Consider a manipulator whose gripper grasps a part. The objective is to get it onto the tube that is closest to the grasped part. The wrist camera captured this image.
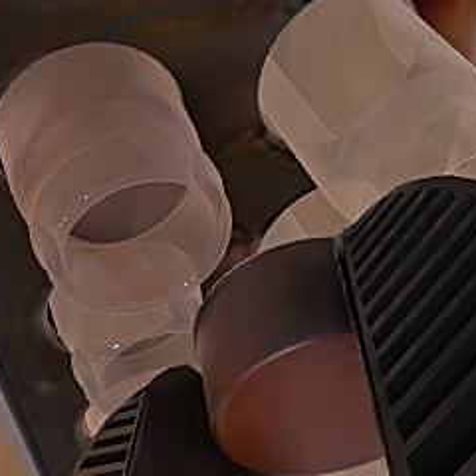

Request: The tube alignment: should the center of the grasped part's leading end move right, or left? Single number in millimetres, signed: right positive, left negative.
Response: -14.8
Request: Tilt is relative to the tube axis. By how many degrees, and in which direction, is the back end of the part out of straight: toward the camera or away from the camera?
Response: 6°, toward the camera
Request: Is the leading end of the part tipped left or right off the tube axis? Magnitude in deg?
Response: Right, 12°
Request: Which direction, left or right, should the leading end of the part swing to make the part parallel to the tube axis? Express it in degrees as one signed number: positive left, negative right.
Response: +12
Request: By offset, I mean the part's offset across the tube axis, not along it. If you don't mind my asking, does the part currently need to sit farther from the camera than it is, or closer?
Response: closer
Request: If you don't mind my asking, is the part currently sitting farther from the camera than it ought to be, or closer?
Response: farther
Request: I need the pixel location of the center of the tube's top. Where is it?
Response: [144, 249]
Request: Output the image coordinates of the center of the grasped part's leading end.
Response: [307, 321]
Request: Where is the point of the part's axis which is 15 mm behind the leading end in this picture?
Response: [334, 415]
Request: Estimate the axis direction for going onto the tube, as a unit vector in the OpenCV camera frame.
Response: [-0.37, -0.70, 0.62]
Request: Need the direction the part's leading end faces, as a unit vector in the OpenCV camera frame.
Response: [-0.15, -0.72, 0.68]
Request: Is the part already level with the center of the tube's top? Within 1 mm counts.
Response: No
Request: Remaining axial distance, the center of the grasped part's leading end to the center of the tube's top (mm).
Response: 15.4 mm
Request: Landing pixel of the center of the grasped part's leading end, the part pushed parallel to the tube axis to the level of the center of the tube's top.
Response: [262, 246]
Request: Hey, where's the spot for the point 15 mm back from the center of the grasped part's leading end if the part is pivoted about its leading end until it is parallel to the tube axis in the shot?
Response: [361, 410]
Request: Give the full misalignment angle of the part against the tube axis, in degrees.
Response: 13°
